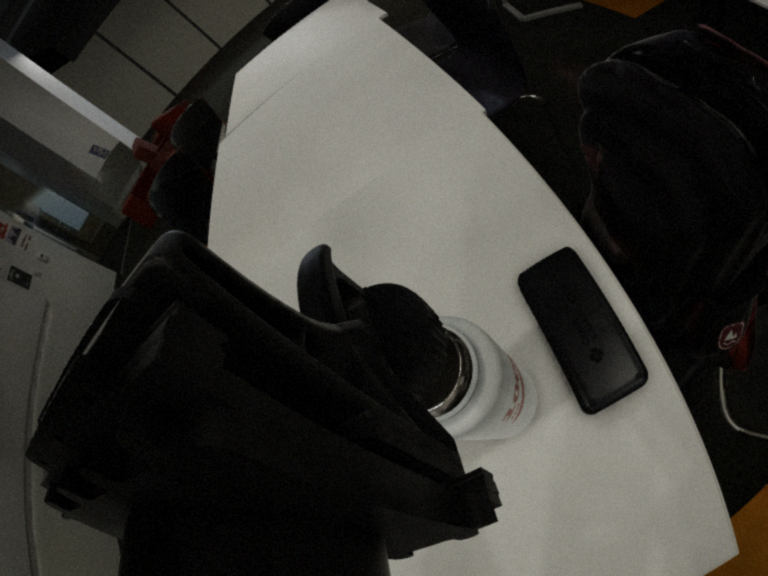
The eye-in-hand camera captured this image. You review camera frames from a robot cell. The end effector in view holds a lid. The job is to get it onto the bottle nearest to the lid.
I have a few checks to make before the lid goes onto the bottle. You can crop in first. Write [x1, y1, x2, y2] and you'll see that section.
[260, 220, 520, 480]
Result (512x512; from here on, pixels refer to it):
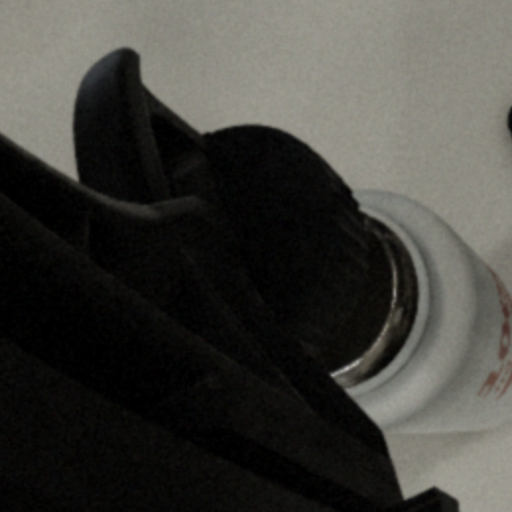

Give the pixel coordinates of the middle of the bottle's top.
[310, 290]

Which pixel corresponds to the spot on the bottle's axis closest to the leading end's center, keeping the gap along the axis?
[267, 271]

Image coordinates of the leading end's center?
[258, 263]

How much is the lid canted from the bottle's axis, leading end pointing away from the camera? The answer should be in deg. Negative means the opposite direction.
-3

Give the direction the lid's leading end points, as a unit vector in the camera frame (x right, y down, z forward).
[0.52, 0.43, 0.74]

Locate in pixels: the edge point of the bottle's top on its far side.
[240, 259]

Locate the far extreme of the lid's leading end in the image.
[176, 228]

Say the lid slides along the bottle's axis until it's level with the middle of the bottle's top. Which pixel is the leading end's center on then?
[302, 282]

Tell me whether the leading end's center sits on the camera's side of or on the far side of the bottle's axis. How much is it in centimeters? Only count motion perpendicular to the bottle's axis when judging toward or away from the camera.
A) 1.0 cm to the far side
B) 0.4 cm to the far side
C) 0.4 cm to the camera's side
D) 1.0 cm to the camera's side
B

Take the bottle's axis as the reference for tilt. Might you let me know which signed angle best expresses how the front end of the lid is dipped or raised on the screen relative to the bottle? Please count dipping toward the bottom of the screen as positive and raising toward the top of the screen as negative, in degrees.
+4°
